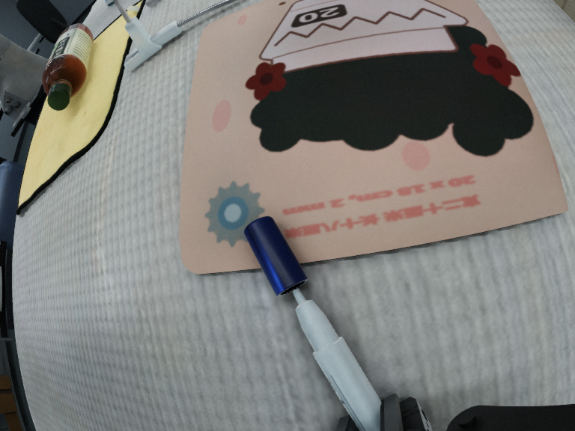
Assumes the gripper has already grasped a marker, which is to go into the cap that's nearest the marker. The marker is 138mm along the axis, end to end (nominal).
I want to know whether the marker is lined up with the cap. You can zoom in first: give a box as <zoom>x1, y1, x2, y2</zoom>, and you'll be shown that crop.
<zoom>250, 280, 350, 380</zoom>
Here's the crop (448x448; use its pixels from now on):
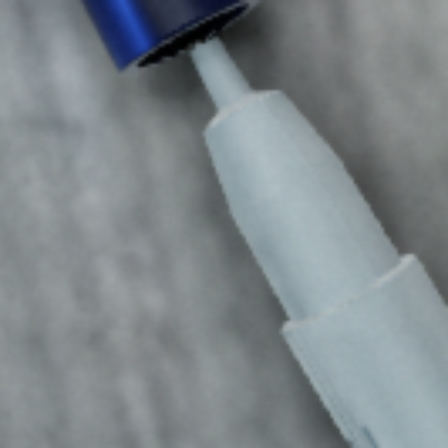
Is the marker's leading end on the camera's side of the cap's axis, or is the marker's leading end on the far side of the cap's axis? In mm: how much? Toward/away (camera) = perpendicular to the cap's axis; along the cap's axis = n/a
Hard to tell from this view: probably between 0.0 mm and 12.0 mm to the far side. A closer look or another angle would help.
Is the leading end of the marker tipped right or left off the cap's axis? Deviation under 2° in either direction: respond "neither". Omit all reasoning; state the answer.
neither
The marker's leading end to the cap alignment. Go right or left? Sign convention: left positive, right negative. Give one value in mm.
0.5
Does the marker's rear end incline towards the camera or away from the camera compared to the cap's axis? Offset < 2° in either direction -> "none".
none
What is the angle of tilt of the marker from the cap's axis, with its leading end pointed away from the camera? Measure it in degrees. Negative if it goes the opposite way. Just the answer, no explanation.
0
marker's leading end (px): (203, 45)
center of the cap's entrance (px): (192, 36)
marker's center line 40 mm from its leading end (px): (421, 415)
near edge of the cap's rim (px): (188, 30)
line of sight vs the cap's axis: 83°
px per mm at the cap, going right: 11.2
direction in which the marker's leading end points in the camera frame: [-0.48, -0.80, 0.36]
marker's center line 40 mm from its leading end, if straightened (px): (422, 414)
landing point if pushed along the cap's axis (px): (198, 36)
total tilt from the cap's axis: 1°
